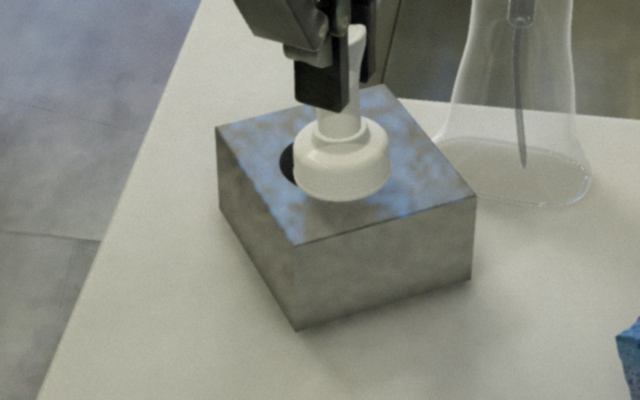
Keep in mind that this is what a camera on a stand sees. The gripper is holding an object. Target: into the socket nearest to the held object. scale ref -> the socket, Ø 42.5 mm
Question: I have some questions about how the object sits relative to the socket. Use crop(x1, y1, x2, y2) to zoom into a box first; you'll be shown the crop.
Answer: crop(220, 60, 460, 300)
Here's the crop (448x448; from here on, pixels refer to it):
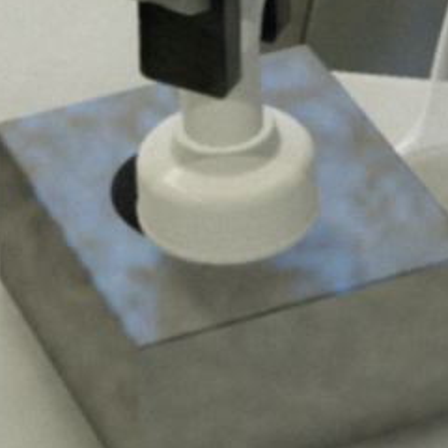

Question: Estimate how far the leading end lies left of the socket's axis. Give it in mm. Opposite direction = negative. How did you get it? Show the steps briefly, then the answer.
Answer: Leading end at (229, 208), socket at (201, 190)
Gap along the axis ≈ 6.9 mm
Pushed straight in, it lands at (229, 232)
Its miss has a component of 27.6 px right
Scale that way ≈ 4.33 px/mm
Offset = 27.6 / 4.33 = 6.4 mm
So: -6.4

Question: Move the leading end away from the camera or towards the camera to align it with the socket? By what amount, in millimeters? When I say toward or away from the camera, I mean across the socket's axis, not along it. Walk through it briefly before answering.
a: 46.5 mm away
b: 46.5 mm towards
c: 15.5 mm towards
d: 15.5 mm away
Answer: Leading end at (229, 208), socket at (201, 190)
Gap along the axis ≈ 6.9 mm
Pushed straight in, it lands at (229, 232)
Its miss has a component of 41.3 px towards the camera
Scale that way ≈ 2.66 px/mm
Offset = 41.3 / 2.66 = 15.5 mm
So: d

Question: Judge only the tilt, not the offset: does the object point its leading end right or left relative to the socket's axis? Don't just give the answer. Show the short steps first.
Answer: Leading end at (229, 208)
20 mm back along its center line: (223, 136)
If it were straight, that would be at (230, 137)
The difference has a component of 6.2 px left
At about 4.48 px/mm, that's 6.2 / 4.48 = 1.4 mm
Its tail end leans asin(1.4 / 20) = 4° that way, so its leading end points right
So: right

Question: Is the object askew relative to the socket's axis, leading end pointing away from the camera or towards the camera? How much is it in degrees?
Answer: towards, 1°
